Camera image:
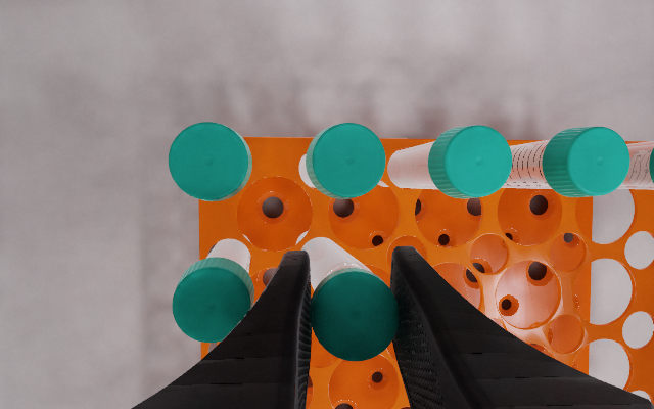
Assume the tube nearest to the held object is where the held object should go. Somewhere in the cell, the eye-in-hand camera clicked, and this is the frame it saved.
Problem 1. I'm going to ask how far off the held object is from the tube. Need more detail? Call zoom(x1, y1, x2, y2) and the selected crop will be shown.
zoom(280, 230, 430, 380)
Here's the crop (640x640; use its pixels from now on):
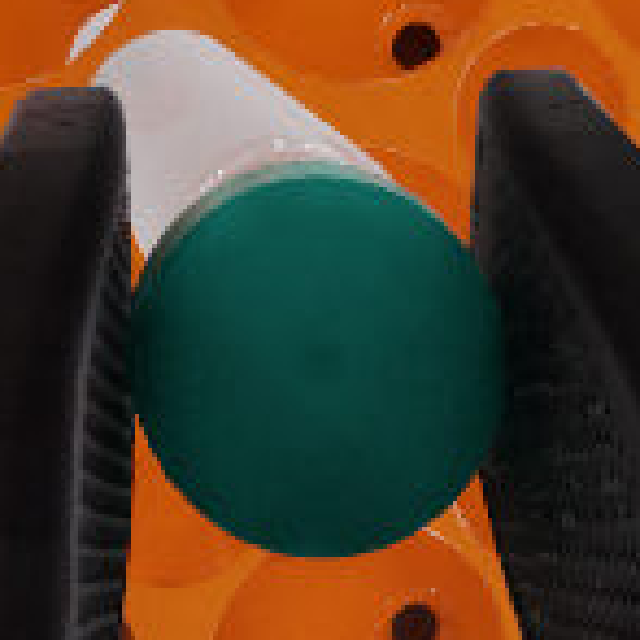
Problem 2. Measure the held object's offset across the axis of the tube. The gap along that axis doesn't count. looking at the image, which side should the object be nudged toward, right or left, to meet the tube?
right
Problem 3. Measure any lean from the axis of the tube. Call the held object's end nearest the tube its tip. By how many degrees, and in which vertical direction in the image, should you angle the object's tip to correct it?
10.7° up
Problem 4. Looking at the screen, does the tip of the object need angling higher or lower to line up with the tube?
Higher
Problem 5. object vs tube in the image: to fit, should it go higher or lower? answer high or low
high
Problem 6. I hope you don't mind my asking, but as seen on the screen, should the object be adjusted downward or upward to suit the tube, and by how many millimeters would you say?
Upward, 3 mm
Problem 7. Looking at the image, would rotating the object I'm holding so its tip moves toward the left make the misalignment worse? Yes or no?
No
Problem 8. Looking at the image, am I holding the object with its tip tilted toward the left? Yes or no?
No
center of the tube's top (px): (293, 263)
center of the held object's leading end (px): (309, 346)
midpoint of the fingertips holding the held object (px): (295, 191)
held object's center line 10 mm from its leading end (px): (319, 363)
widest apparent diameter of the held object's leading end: 376 px
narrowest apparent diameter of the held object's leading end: 364 px
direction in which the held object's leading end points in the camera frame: [0.00, 0.14, 0.99]
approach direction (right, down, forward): [-0.14, -0.05, 0.99]
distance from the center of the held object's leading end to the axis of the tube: 3 mm
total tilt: 13.2°
